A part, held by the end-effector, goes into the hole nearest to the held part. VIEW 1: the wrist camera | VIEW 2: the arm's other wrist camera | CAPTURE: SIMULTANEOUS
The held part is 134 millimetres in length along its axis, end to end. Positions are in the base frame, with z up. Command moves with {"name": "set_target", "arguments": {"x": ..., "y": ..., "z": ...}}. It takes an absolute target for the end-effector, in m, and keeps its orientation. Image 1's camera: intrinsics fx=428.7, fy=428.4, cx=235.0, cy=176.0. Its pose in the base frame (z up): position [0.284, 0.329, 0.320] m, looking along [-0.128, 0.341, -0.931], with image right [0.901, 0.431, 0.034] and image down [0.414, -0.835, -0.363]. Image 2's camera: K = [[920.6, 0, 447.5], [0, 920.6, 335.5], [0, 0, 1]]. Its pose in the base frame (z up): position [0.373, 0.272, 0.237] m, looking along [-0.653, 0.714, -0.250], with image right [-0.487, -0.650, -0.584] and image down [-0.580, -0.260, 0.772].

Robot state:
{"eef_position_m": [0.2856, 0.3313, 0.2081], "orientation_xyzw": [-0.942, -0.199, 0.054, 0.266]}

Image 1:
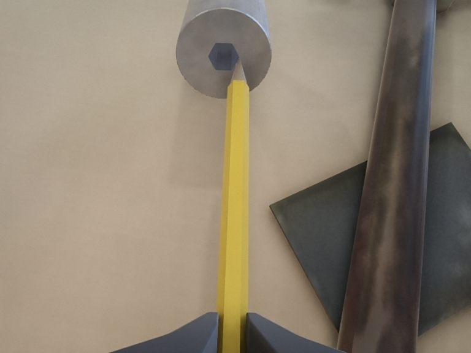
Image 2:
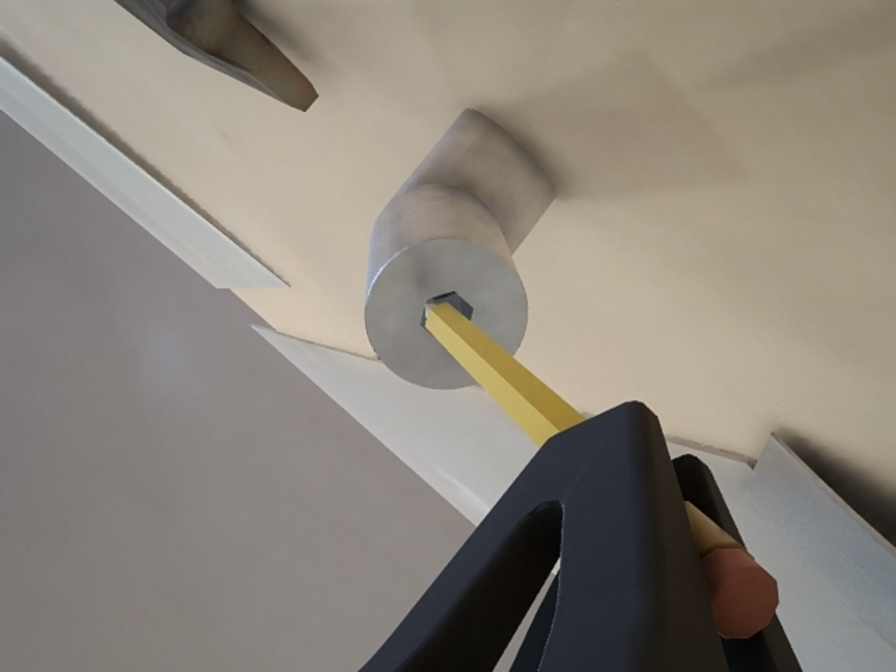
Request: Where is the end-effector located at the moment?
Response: [0.2856, 0.3313, 0.2081]
